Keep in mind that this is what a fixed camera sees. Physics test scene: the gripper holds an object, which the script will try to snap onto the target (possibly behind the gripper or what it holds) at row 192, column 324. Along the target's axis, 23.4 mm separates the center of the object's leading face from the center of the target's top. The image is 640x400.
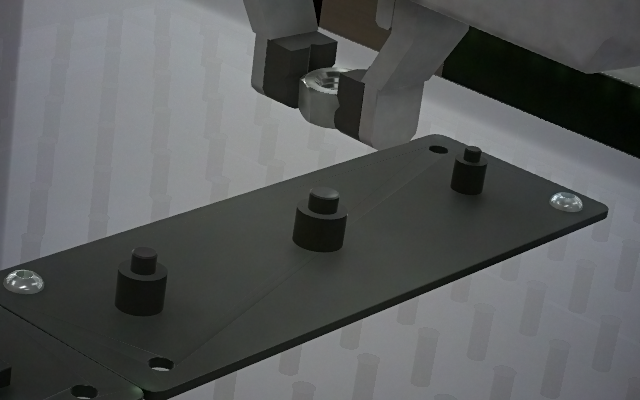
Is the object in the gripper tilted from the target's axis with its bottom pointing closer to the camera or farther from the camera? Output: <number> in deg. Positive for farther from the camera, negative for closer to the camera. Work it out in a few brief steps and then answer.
If it were straight, the object would be seen about 69° from end-on
It's seen about 65° from end-on
Its tail end leans 69 - 65 = 4° closer to the camera, so its bottom points farther from the camera
Answer: +4
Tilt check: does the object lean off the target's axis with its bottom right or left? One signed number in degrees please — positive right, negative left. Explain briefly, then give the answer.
Bottom at [336, 115]
10 mm back along its center line: [338, 81]
If it were straight, that would be at [341, 80]
The difference has a component of 2.9 px left
At about 3.69 px/mm, that's 2.9 / 3.69 = 0.8 mm
Its tail end leans asin(0.8 / 10) = 5° that way, so its bottom points right
Answer: +5
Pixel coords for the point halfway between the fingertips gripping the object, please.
[330, 121]
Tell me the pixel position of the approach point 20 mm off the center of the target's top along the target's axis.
[334, 125]
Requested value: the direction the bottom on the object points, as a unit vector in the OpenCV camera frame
[-0.05, 0.89, 0.45]
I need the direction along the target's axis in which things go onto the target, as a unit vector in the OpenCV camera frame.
[-0.14, 0.91, 0.39]
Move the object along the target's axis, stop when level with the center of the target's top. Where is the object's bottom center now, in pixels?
[324, 193]
